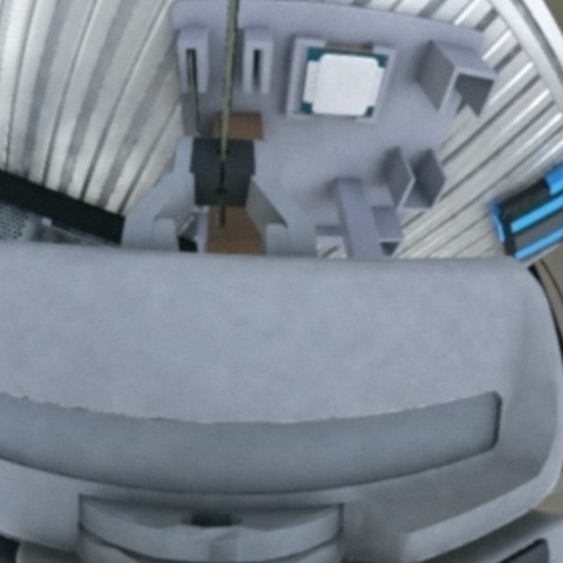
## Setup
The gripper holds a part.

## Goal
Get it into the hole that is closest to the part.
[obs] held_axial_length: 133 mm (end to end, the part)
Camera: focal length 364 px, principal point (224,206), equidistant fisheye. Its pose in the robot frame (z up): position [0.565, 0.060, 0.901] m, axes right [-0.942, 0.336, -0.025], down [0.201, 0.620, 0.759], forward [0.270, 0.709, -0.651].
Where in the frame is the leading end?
(218,216)

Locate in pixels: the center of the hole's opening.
(223,203)

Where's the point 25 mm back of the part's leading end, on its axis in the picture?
(220,186)

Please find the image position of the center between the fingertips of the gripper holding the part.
(222,147)

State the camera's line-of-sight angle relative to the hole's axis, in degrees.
41

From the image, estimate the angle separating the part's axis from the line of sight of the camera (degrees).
30

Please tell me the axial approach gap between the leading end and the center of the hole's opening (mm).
10

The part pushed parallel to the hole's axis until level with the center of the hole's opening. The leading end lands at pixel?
(218,229)

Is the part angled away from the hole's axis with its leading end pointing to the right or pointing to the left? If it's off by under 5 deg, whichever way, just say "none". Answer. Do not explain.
none

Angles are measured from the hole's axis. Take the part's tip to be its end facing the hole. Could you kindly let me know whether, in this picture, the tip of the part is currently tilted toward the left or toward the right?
The tip is tilted toward the left.

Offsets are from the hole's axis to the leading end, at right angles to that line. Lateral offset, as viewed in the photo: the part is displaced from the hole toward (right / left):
Left

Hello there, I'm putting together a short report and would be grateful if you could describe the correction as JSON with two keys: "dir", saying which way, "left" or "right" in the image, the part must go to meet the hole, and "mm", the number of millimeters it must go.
{"dir": "right", "mm": 2}

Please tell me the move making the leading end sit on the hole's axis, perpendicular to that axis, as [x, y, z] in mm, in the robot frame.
[-1.5, 0.5, -17.1]

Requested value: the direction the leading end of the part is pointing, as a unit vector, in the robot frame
[0.38, 0.91, -0.16]

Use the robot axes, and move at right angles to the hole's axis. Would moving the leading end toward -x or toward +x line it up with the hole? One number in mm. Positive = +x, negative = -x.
-2

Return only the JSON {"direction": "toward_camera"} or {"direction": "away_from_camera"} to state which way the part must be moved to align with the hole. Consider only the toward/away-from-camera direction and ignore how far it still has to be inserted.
{"direction": "away_from_camera"}

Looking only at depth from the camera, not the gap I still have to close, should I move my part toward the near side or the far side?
Toward the far side.

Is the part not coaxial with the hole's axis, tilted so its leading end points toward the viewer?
no
